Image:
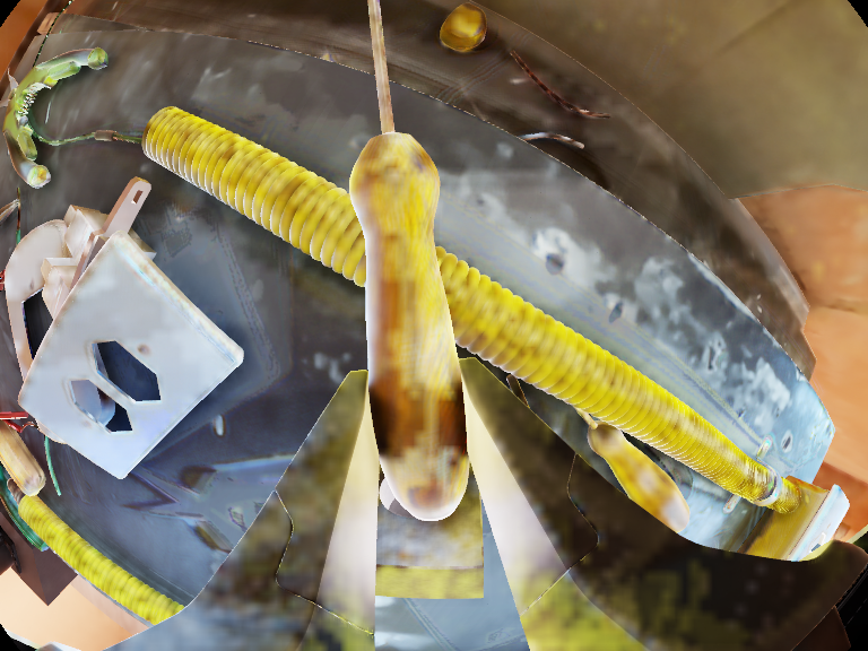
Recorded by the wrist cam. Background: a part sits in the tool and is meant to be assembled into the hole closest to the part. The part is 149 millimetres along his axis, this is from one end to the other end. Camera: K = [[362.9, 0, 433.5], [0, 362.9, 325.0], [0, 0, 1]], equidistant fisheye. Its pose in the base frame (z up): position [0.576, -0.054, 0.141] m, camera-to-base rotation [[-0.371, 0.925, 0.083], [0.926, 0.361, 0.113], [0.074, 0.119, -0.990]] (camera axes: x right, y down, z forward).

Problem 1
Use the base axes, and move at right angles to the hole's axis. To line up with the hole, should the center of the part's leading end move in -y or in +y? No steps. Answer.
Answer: -y
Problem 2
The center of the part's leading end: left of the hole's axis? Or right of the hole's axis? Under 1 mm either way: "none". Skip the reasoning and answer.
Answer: Right
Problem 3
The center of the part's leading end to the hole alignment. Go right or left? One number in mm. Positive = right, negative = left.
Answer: -3.3
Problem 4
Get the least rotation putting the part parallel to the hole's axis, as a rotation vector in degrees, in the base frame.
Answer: [-2, 4, 0]
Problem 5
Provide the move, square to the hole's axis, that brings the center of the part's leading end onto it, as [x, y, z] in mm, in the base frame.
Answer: [-0.7, -4.6, -8.2]
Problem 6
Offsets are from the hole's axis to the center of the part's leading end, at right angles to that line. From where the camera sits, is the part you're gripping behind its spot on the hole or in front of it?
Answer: In front
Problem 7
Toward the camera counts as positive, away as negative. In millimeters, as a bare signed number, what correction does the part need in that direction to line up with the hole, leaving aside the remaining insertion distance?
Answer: -8.9
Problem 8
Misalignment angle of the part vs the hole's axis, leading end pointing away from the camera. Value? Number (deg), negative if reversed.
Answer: -4.9
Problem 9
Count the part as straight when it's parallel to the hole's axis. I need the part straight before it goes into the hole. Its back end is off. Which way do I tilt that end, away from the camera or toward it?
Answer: Toward the camera.
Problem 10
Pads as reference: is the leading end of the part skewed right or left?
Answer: Right
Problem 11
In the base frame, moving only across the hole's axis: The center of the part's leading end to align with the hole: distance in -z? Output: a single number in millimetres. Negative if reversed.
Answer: 8.2
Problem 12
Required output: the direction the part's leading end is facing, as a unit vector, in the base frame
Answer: [0.85, 0.47, -0.25]
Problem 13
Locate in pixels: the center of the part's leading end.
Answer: (434, 506)
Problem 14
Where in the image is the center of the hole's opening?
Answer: (418, 487)
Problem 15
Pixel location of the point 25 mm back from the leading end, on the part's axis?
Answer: (422, 436)
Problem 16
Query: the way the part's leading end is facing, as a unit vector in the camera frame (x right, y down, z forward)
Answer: [0.11, 0.92, 0.37]
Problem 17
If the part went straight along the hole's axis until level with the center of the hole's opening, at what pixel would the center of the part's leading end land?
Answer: (435, 509)
